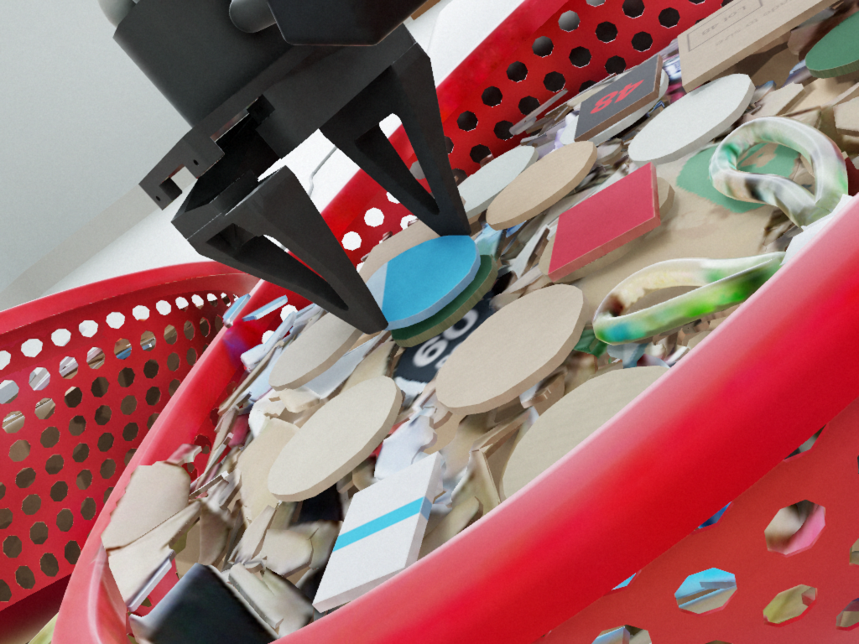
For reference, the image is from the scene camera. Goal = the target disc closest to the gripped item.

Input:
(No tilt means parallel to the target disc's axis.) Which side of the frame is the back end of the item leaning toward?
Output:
Right
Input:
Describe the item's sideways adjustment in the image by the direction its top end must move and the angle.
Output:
Left, 7°
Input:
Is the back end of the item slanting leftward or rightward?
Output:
It slants rightward.
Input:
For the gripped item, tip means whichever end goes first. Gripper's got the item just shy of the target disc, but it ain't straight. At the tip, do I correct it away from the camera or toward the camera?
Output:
Toward
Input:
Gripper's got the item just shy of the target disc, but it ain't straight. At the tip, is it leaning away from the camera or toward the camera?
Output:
Away
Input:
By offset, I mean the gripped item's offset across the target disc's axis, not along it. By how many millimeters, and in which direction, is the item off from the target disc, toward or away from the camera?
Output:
9.1 mm away from the camera
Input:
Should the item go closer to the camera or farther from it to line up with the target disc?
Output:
Closer
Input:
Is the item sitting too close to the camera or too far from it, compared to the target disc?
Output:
Too far
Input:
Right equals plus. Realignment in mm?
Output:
2.8 mm
